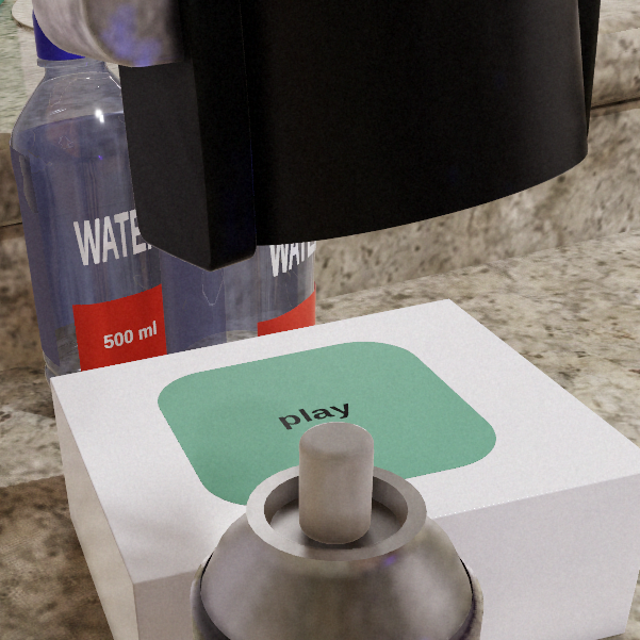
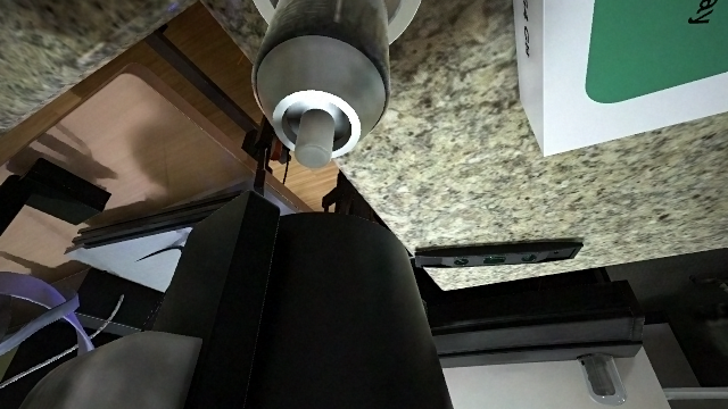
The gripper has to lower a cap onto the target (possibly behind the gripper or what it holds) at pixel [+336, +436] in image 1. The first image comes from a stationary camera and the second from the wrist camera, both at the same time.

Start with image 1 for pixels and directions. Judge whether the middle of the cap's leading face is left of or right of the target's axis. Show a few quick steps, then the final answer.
Leading end at x=391, y=192, target at x=336, y=436
Gap along the axis ≈ 38.1 mm
Pushed straight on, it lands at x=379, y=424
Its miss has a component of 42.4 px right
Scale that way ≈ 6.31 px/mm
Offset = 42.4 / 6.31 = 6.7 mm
Answer: right
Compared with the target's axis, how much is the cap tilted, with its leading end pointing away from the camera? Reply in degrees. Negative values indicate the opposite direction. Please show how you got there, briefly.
If it were straight, the cap would be seen about 71° from end-on
It's seen about 81° from end-on
Its tail end leans 81 - 71 = 10° away from the camera, so its leading end points towards the camera
Answer: -10
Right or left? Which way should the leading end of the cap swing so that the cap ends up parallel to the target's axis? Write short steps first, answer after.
Leading end at x=391, y=192
20 mm back along its center line: x=369, y=43
If it were straight, that would be at x=398, y=41
The difference has a component of 28.9 px left
At about 7.74 px/mm, that's 28.9 / 7.74 = 3.7 mm
Its tail end leans asin(3.7 / 20) = 11° that way, so its leading end points right
Answer: left
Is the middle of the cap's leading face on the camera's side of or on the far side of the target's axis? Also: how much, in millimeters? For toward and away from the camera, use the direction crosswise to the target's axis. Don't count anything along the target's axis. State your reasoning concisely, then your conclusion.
Image 1: leading end at x=391, y=192, target at x=336, y=436
Image 2: leading end at x=314, y=280, target at x=312, y=158
Let g be the gap along the axis, d the offset away from image 1's camera, and s the offset to the right in image 1
s ≈ 6.7 mm
In image 1 it looks 34.8 mm out along the axis: 0.86 g + 0.51 d - 0.01 s = 34.8
In image 2 it looks 5.5 mm across the axis (right is positive): 0.97 d + 0.23 s = 5.5
Solving: g = 38.1 mm, d = 4.1 mm
Answer: 4.1 mm to the far side
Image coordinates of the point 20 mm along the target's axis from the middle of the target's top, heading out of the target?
x=339, y=322
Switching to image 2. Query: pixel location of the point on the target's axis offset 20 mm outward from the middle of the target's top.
x=304, y=209
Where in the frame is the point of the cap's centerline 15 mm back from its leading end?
x=316, y=334
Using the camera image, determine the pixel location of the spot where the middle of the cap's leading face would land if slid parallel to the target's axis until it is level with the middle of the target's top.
x=327, y=172
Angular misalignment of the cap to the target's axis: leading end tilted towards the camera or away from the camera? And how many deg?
12 degrees away
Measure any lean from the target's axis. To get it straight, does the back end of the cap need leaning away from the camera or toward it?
Away from the camera
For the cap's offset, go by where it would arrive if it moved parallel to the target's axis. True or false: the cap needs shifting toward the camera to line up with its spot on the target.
True
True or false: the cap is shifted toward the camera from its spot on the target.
False
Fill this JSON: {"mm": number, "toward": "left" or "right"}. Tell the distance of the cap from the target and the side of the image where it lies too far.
{"mm": 5.3, "toward": "right"}
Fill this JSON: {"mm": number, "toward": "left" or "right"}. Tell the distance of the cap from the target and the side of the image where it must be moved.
{"mm": 5.3, "toward": "left"}
